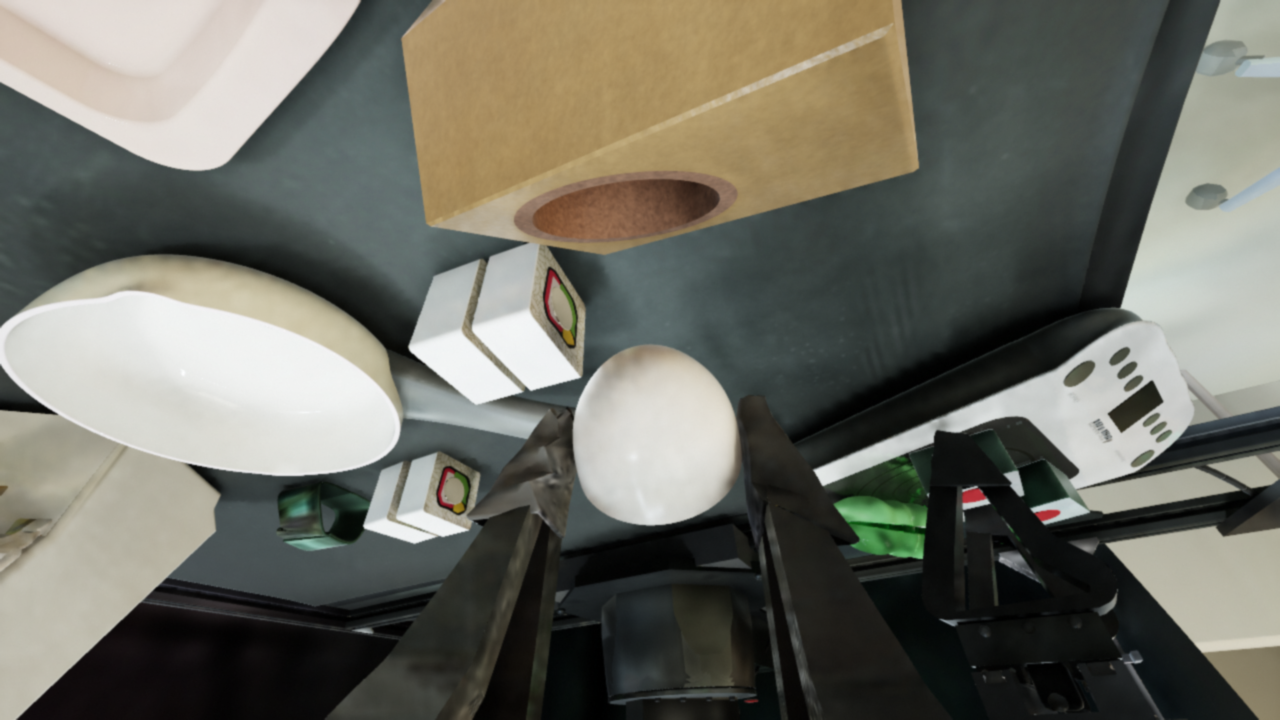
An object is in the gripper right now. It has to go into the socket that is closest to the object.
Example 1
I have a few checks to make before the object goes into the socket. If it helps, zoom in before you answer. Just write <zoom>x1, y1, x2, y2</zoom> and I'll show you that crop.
<zoom>440, 90, 880, 530</zoom>
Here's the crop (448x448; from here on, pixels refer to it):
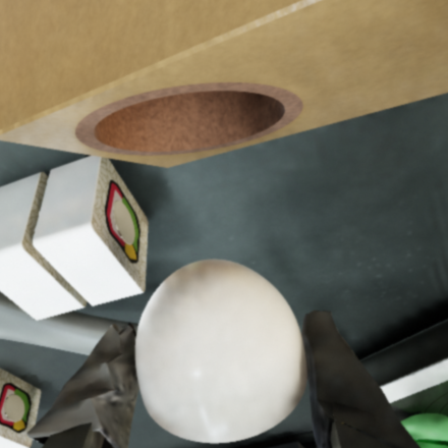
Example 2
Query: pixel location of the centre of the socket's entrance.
[189, 126]
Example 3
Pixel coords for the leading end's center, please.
[204, 270]
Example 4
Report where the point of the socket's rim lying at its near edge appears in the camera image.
[186, 93]
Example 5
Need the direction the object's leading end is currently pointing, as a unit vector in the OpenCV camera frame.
[-0.15, -0.83, -0.53]
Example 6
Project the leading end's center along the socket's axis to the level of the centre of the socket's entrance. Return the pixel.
[186, 126]
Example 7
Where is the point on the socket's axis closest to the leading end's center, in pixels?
[207, 269]
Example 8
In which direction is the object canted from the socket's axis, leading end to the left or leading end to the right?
left
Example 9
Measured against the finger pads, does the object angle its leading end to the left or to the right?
left
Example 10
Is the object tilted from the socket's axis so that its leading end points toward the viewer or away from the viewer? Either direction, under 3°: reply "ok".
toward
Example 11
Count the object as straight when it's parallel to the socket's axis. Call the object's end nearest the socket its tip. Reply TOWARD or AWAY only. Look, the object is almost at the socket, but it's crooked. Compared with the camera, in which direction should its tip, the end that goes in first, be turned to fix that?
AWAY
